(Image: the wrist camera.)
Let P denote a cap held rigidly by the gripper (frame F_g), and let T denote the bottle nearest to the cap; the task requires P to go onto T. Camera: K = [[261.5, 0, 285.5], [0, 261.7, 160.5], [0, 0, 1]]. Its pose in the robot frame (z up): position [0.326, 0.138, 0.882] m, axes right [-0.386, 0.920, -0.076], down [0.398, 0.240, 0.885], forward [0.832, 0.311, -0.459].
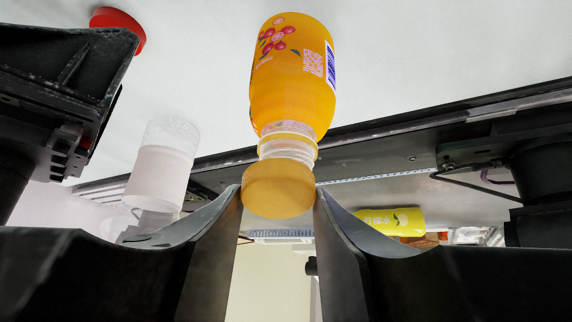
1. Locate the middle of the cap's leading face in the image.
(278, 182)
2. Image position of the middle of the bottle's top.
(285, 169)
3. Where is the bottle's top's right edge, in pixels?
(312, 171)
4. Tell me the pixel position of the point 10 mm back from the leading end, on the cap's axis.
(278, 197)
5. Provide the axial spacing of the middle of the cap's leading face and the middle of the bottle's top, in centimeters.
1.63 cm
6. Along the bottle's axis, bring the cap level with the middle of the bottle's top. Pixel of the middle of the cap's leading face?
(281, 156)
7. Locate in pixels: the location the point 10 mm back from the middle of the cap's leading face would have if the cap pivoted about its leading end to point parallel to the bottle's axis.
(276, 199)
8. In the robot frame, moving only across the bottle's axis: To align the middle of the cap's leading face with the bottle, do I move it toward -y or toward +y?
+y
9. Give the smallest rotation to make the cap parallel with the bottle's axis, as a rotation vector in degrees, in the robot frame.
[-2, 16, 0]
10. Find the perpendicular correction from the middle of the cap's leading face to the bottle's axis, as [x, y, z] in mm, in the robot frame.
[14.8, 9.3, 0.0]
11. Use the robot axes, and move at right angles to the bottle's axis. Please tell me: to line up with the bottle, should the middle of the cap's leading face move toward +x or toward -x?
+x
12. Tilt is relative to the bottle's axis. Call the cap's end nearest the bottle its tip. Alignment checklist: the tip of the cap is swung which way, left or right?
left
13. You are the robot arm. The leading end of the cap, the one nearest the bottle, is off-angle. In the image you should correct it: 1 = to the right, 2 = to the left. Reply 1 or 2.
1
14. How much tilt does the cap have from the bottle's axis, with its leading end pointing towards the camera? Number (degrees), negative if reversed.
-15
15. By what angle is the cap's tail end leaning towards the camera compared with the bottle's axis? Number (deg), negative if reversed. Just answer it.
15
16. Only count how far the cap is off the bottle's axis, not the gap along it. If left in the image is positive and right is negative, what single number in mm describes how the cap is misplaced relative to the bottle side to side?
+3.7 mm
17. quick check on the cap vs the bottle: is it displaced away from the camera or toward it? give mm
toward the camera, 17.1 mm
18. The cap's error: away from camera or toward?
Toward the camera.
